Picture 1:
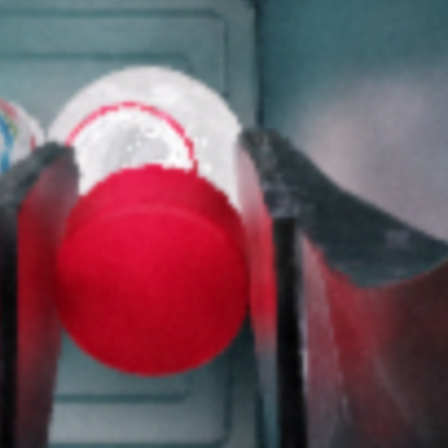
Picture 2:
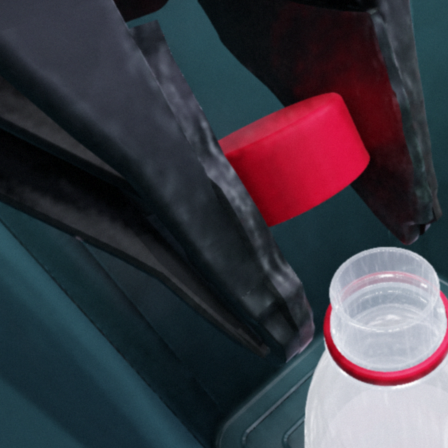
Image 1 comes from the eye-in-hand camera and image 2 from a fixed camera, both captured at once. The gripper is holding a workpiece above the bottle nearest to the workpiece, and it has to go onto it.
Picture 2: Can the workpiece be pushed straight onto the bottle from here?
No. Tilt the workpiece's rear end 14 degrees right and 21 degrees toward the camera, pivoting on its leading end. Move the workpiece 14.6 mm right and 5.2 mm toward the camera. Then slide it straight on.
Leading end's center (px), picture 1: (155, 249)
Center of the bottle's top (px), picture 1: (122, 172)
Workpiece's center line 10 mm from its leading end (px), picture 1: (152, 282)
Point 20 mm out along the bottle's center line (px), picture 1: (111, 172)
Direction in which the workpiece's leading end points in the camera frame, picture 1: [0.00, -0.28, 0.96]
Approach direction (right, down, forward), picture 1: [0.00, 0.15, 0.99]
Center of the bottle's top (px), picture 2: (383, 285)
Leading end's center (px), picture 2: (294, 190)
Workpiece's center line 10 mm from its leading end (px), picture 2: (270, 143)
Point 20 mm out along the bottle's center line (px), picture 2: (376, 219)
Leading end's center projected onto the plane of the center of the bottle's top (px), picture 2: (317, 280)
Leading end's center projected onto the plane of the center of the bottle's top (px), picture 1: (163, 236)
